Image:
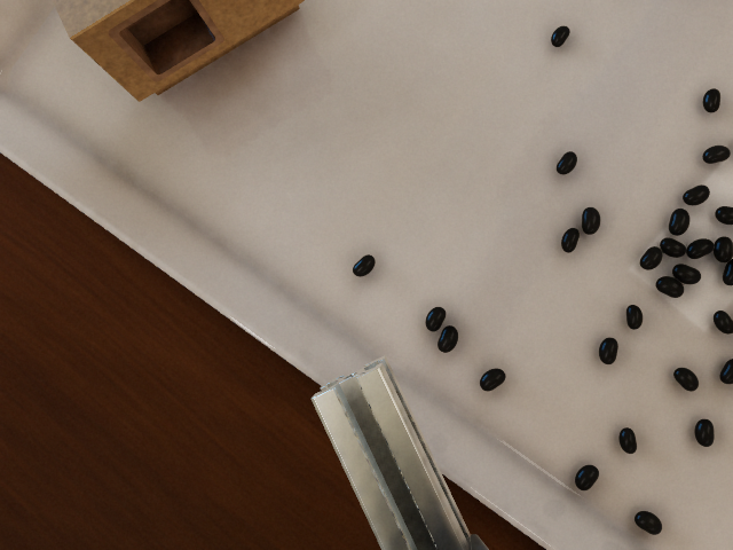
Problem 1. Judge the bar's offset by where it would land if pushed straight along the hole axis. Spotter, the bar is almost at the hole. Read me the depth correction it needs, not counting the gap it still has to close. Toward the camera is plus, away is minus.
+7.7 mm

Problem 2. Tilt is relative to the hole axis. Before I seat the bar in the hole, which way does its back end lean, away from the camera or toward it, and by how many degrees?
Away from the camera, by 15 degrees.

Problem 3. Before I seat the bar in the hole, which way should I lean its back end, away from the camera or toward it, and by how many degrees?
Toward the camera, by 15 degrees.

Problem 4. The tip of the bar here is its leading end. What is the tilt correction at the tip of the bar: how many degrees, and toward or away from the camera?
15° away from the camera
